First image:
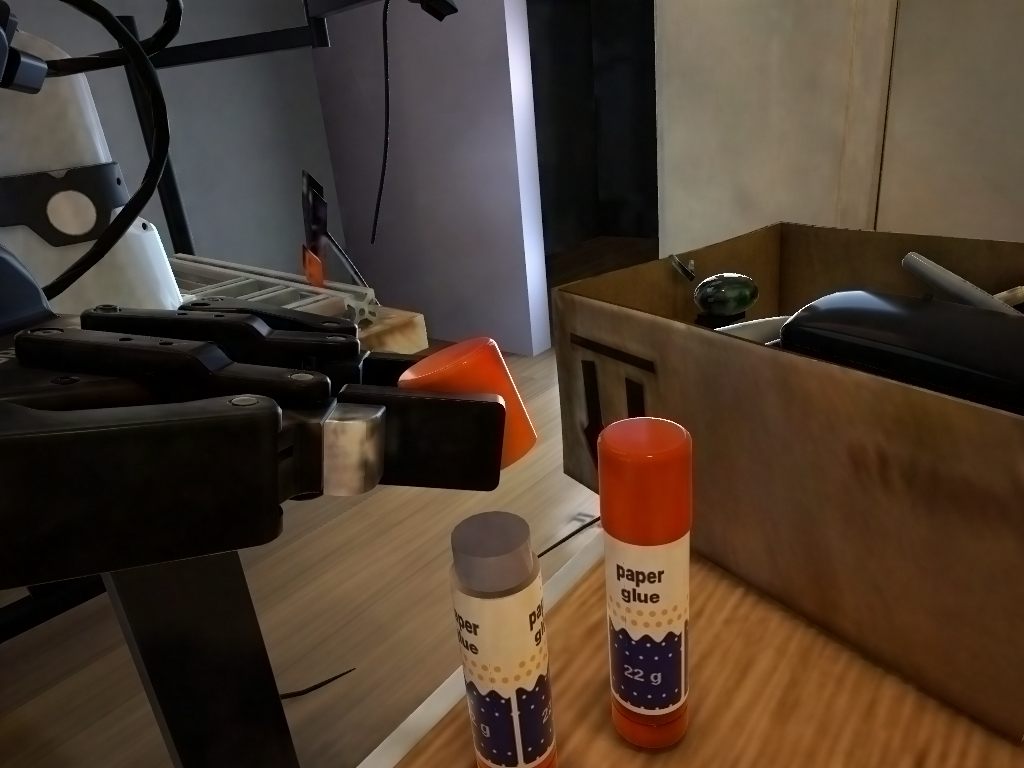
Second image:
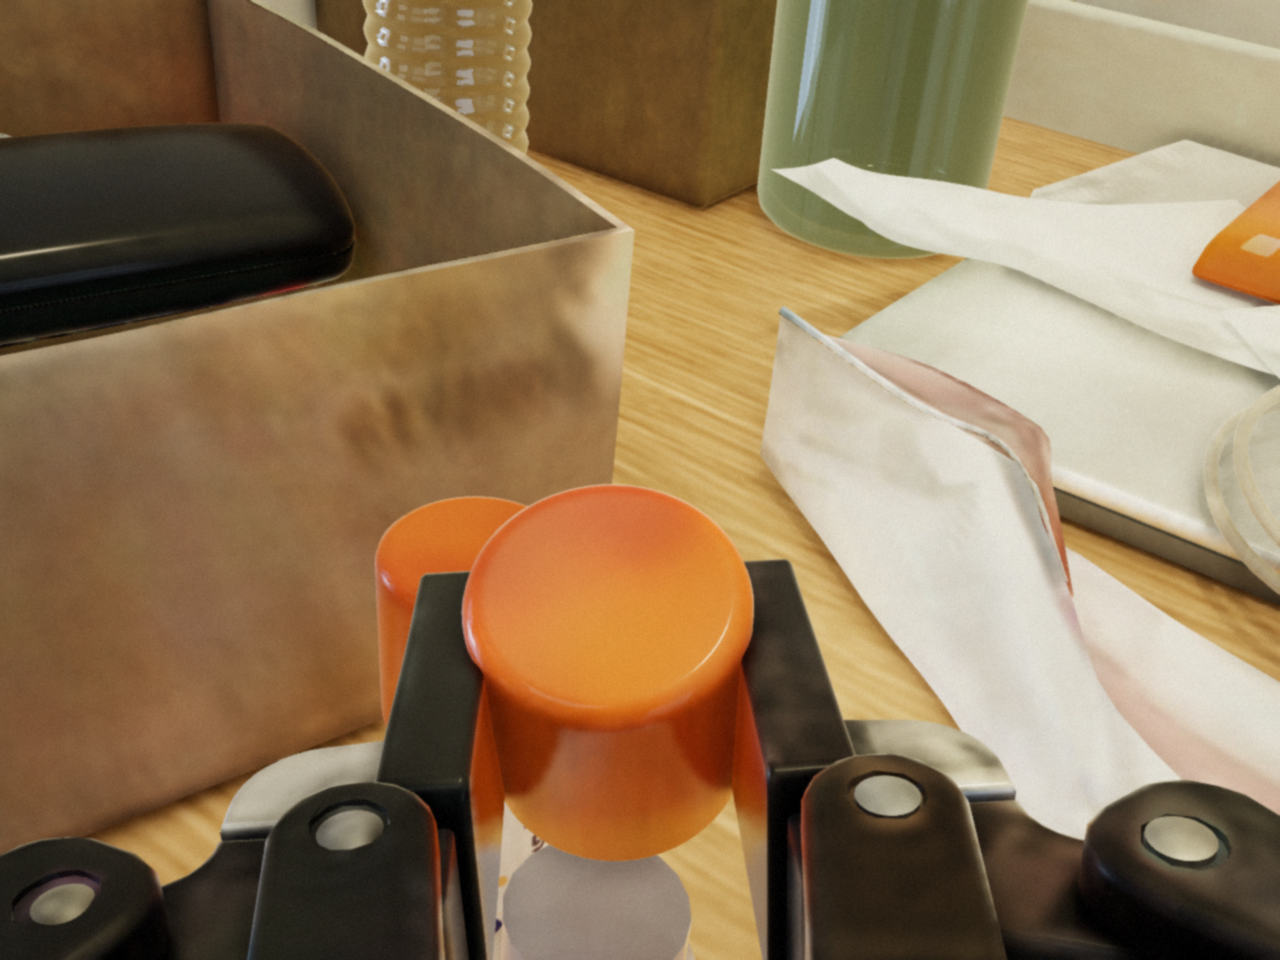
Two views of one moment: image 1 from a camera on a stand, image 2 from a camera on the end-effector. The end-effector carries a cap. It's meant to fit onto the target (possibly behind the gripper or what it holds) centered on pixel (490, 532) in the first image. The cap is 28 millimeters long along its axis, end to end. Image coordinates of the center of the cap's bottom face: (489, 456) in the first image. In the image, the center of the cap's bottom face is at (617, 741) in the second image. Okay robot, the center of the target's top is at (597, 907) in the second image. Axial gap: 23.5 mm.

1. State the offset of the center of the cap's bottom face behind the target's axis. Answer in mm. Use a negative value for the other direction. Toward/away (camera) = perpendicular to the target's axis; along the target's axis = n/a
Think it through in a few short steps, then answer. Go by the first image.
The first image: leading end at (489, 456), target at (490, 532)
The second image: leading end at (617, 741), target at (597, 907)
Let g be the gap along the axis, d the offset away from the first image's camera, and s the offset to the right in the first image
s ≈ 2.1 mm
In the first image it looks 18.9 mm out along the axis: 0.83 g + 0.56 d = 18.9
In the second image it looks 0.8 mm across the axis (right is positive): -0.99 d - 0.14 s = 0.8
Solving: g = 23.5 mm, d = -1.1 mm
Answer: -1.1

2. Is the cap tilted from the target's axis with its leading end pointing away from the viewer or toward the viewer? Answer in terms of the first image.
Toward

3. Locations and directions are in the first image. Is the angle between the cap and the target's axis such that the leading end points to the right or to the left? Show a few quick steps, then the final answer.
Leading end at (489, 456)
20 mm back along its center line: (457, 386)
If it were straight, that would be at (481, 383)
The difference has a component of 23.9 px to the left
At about 4.09 px/mm, that's 23.9 / 4.09 = 5.8 mm
Its tail end leans asin(5.8 / 20) = 17° that way, so its leading end points to the right
Answer: Right

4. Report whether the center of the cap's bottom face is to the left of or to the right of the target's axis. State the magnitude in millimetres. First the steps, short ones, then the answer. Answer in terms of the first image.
Leading end at (489, 456), target at (490, 532)
Gap along the axis ≈ 23.5 mm
Pushed straight on, it lands at (498, 534)
Its miss has a component of 7.8 px to the right
Scale that way ≈ 3.75 px/mm
Offset = 7.8 / 3.75 = 2.1 mm
Answer: 2.1 mm right

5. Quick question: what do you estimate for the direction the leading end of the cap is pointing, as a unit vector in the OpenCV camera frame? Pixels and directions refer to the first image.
[0.38, 0.88, 0.27]

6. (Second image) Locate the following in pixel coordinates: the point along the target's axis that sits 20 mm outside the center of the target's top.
(606, 780)

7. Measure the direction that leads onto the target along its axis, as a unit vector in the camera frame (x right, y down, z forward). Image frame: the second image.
[-0.07, 0.83, 0.55]

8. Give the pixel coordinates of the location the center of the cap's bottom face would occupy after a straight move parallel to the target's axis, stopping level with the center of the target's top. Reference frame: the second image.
(605, 892)

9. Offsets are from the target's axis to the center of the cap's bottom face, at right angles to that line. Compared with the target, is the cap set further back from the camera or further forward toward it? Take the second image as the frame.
Further back

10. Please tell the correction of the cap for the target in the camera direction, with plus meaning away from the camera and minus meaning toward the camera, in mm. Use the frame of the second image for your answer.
-2.2 mm
